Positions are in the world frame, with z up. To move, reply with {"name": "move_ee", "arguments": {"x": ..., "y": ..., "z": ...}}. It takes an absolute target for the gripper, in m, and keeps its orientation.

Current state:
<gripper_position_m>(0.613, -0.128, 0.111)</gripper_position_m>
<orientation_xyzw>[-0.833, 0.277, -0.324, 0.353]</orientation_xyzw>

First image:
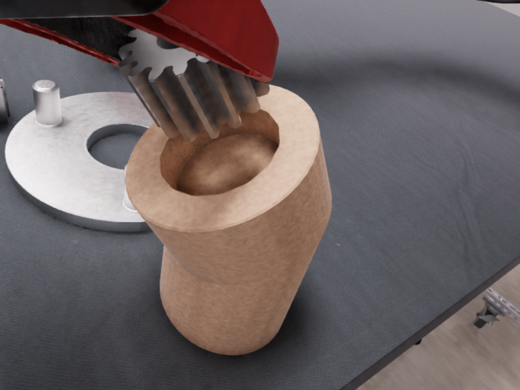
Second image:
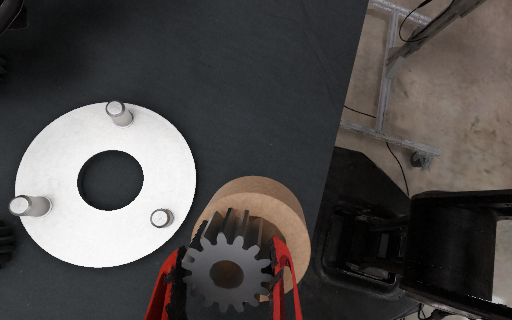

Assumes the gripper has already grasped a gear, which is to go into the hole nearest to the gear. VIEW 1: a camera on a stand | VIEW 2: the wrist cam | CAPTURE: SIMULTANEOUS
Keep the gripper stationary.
{"name": "move_ee", "arguments": {"x": 0.613, "y": -0.128, "z": 0.111}}

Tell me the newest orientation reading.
[-0.833, 0.277, -0.324, 0.353]
